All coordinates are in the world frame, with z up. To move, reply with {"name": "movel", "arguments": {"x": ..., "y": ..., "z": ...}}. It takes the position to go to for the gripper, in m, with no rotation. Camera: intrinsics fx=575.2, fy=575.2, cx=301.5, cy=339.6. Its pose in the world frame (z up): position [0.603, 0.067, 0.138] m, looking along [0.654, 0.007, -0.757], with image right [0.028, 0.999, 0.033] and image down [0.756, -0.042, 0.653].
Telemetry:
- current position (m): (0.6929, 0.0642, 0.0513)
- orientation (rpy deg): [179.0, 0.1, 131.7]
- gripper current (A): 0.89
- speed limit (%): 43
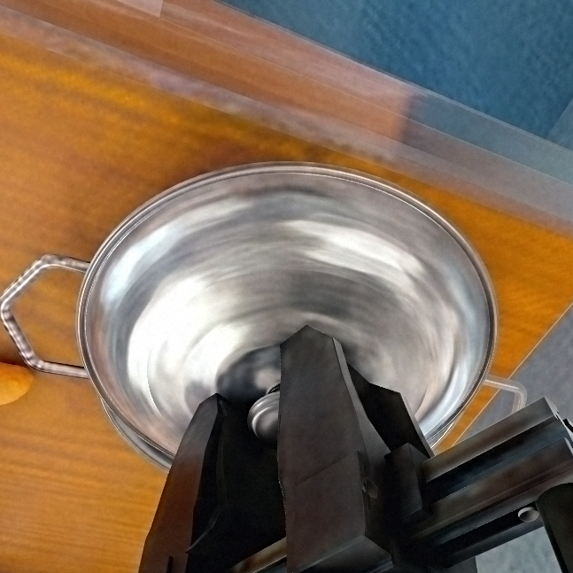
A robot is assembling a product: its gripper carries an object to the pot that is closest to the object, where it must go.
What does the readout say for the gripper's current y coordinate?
0.0642
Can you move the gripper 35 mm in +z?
{"name": "movel", "arguments": {"x": 0.6929, "y": 0.0642, "z": 0.0863}}
